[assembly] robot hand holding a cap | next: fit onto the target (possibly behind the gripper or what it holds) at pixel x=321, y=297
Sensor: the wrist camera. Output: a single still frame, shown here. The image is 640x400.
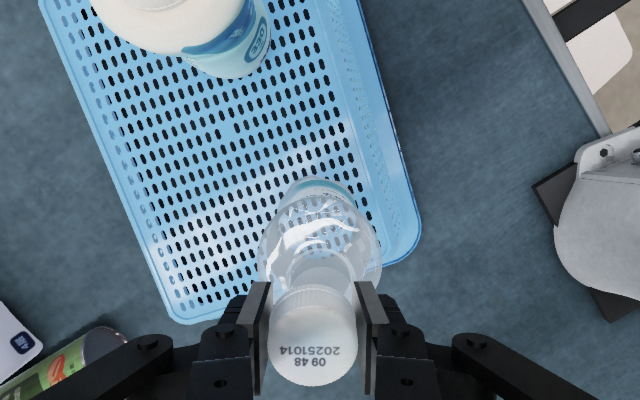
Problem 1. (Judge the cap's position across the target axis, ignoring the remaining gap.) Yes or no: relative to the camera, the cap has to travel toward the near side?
Yes

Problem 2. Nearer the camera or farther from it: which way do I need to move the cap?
Nearer the camera.

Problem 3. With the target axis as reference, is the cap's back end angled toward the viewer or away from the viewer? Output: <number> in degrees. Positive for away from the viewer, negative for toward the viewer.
4

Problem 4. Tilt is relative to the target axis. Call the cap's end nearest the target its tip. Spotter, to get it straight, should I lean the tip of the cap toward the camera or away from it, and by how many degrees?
Away from the camera, 4°

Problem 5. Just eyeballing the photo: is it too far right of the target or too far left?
It's too far left.

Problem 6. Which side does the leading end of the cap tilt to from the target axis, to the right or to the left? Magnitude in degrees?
0 degrees
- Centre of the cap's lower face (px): (312, 323)
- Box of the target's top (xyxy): [288, 266, 353, 328]
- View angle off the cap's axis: 31 degrees
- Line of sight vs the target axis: 23 degrees
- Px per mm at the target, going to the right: 2.6
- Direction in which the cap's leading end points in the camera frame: [-0.01, -0.24, 0.97]
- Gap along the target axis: 14.6 mm
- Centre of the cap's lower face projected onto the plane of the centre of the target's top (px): (312, 306)
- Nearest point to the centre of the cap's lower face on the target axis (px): (322, 314)
